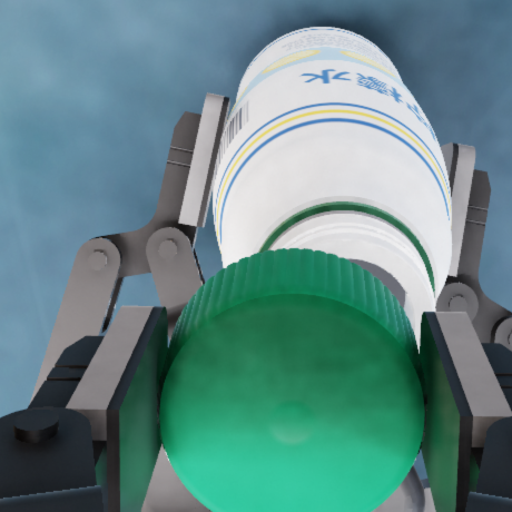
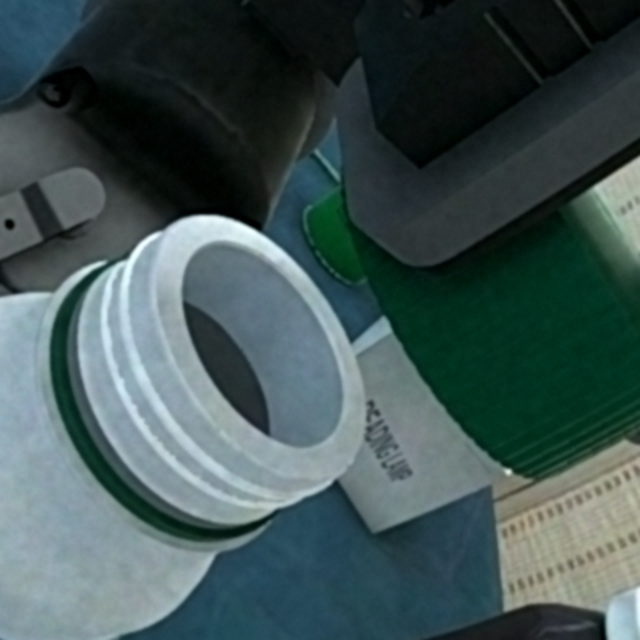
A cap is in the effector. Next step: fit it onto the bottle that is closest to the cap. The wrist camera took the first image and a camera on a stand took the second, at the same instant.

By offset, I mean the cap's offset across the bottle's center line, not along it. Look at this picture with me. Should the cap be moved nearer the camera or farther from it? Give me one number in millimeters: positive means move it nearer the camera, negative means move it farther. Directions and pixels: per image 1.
-2.4 mm
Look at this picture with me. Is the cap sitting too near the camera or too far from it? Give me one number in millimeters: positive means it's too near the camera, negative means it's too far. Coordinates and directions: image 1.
+2.4 mm
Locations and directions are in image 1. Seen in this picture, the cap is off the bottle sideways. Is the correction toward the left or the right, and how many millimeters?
Toward the right, 9.6 mm
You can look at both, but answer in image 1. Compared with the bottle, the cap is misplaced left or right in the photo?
Left
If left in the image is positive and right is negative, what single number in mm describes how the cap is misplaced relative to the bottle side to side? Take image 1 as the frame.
+9.6 mm
